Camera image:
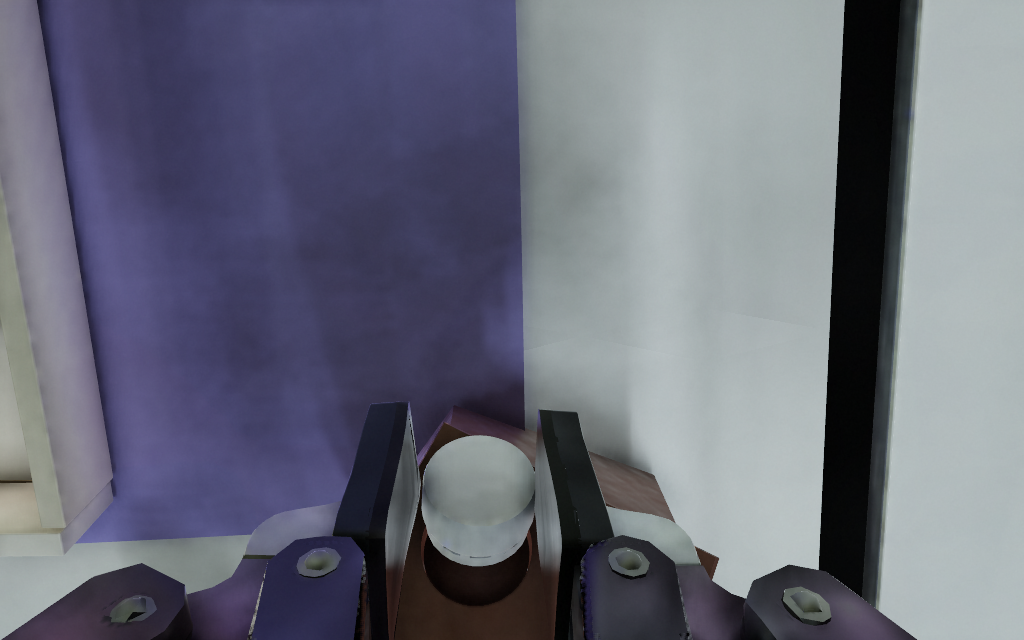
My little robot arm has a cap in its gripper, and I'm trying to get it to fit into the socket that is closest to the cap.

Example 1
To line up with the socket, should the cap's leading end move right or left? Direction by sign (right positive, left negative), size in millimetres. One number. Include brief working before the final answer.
Leading end at (477, 519), socket at (476, 546)
Gap along the axis ≈ 8.2 mm
Pushed straight in, it lands at (477, 528)
Its miss has a component of 0.6 px right
Scale that way ≈ 4.8 px/mm
Offset = 0.6 / 4.8 = 0.1 mm
Final answer: -0.1

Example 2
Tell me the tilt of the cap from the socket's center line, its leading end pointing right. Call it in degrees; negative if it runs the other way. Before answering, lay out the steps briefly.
Leading end at (477, 519)
10 mm back along its center line: (479, 488)
If it were straight, that would be at (477, 508)
The difference has a component of 1.3 px right
At about 5.31 px/mm, that's 1.3 / 5.31 = 0.2 mm
Its tail end leans asin(0.2 / 10) = 1° that way, so its leading end points left
Final answer: -1

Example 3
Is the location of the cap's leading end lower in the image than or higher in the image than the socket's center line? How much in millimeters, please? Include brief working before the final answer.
Leading end at (477, 519), socket at (476, 546)
Gap along the axis ≈ 8.2 mm
Pushed straight in, it lands at (477, 528)
Its miss has a component of 18.4 px toward the top of the picture
Scale that way ≈ 4.94 px/mm
Offset = 18.4 / 4.94 = 3.7 mm
Final answer: higher, 3.7 mm

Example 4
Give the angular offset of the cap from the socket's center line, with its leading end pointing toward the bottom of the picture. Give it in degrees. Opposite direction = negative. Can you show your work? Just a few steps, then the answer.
Leading end at (477, 519)
10 mm back along its center line: (479, 488)
If it were straight, that would be at (477, 508)
The difference has a component of 20.2 px toward the top of the picture
At about 5.33 px/mm, that's 20.2 / 5.33 = 3.8 mm
Its tail end leans asin(3.8 / 10) = 22° that way, so its leading end points toward the bottom of the picture
Final answer: 22

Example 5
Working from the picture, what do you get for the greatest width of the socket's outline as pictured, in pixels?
115 px

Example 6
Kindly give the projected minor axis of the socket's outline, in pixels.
110 px

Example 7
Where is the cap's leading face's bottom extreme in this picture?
(477, 567)

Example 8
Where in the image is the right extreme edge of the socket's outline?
(532, 546)

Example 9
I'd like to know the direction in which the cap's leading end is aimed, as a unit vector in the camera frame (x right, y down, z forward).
[-0.07, 0.77, 0.64]
